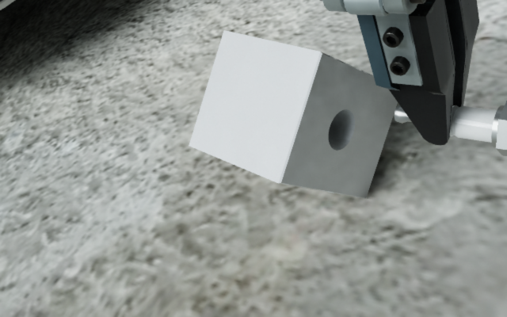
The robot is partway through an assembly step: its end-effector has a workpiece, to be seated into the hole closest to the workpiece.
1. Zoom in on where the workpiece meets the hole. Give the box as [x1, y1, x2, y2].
[247, 0, 507, 260]
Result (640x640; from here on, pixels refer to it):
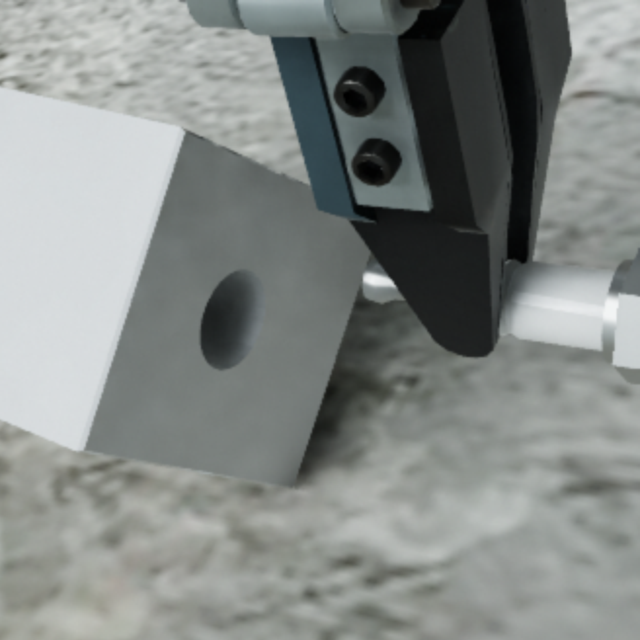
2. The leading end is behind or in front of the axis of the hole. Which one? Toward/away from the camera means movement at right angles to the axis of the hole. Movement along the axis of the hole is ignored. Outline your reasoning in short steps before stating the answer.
Leading end at [370, 279], hole at [233, 320]
Gap along the axis ≈ 15.8 mm
Pushed straight in, it lands at [280, 254]
Its miss has a component of 25.2 px away from the viewer
Scale that way ≈ 3.93 px/mm
Offset = 25.2 / 3.93 = 6.4 mm
Answer: Behind
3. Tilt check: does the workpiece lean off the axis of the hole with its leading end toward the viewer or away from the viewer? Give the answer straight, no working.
Toward
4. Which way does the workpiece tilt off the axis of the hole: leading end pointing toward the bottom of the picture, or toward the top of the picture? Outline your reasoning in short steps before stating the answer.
Leading end at [370, 279]
30 mm back along its center line: [586, 307]
If it were straight, that would be at [568, 333]
The difference has a component of 30.7 px toward the top of the picture
At about 7.84 px/mm, that's 30.7 / 7.84 = 3.9 mm
Its tail end leans asin(3.9 / 30) = 7° that way, so its leading end points toward the bottom of the picture
Answer: Down
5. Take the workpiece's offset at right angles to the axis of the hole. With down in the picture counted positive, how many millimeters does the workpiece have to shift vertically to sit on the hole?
11.1 mm
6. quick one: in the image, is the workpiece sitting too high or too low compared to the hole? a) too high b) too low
a
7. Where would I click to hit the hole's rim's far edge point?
[261, 327]
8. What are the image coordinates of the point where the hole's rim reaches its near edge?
[203, 312]
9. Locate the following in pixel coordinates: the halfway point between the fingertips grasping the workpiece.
[487, 333]
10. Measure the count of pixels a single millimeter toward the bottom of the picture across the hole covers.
6.9
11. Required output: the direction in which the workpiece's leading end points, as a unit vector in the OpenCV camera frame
[-0.81, -0.16, 0.56]
